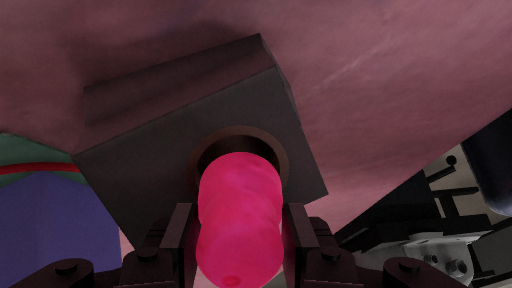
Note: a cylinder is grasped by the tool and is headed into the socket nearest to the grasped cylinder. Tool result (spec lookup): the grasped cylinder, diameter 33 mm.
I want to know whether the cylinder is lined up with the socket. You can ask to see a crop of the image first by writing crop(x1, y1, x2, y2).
crop(110, 58, 340, 288)
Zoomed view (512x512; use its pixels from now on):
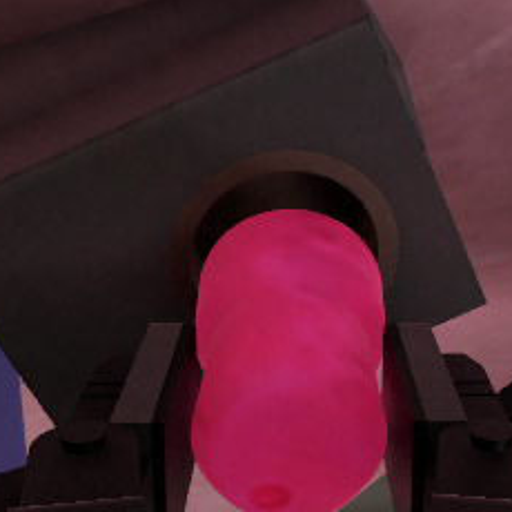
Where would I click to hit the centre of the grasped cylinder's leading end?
[290, 285]
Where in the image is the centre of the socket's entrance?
[285, 257]
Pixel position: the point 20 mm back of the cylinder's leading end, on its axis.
[290, 346]
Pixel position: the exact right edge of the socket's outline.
[377, 236]
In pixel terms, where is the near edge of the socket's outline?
[266, 172]
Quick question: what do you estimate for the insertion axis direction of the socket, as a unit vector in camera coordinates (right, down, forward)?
[-0.14, -0.42, 0.90]
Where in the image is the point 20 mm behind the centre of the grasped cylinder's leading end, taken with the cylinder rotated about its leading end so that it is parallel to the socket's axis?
[304, 346]
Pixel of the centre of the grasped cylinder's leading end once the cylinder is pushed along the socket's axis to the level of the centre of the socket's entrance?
[286, 265]
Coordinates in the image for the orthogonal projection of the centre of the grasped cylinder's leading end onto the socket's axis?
[289, 277]
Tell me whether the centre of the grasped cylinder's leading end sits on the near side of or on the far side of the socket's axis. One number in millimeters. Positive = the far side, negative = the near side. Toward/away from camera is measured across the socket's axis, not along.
1.8
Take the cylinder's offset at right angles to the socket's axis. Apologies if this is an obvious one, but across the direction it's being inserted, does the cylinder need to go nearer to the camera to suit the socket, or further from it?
nearer
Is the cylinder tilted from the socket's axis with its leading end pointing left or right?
right
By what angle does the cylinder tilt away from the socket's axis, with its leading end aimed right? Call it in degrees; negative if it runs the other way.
6.5
